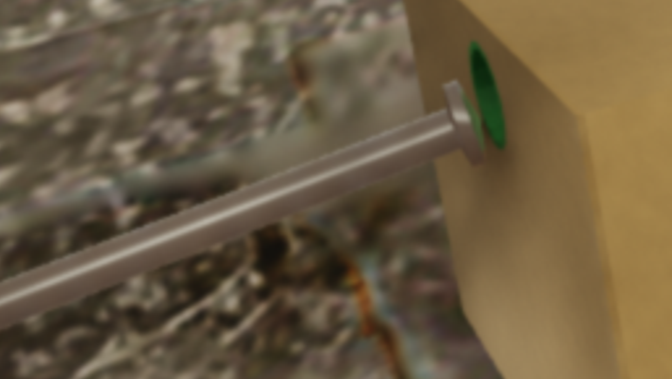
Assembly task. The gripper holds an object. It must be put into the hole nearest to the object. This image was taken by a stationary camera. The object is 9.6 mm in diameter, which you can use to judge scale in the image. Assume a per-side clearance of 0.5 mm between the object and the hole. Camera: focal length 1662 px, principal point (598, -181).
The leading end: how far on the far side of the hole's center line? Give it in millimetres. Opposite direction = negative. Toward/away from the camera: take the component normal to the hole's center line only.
1
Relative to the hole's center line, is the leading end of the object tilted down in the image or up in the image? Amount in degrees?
up, 5°
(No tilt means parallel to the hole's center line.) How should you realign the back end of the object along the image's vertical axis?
Tilt it up
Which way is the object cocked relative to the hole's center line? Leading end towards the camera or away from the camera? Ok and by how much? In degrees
towards, 12°
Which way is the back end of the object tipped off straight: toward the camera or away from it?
The back end is tipped away from the camera.
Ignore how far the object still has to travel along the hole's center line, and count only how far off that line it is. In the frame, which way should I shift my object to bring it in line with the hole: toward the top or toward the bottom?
top
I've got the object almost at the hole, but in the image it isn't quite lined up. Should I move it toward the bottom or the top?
top
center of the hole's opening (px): (487, 95)
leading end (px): (480, 118)
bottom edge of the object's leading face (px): (495, 160)
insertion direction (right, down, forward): [0.93, -0.22, 0.30]
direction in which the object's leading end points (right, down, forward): [0.93, -0.35, 0.12]
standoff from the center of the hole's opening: 1 mm
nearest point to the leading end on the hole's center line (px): (476, 98)
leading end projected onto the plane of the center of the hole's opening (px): (490, 115)
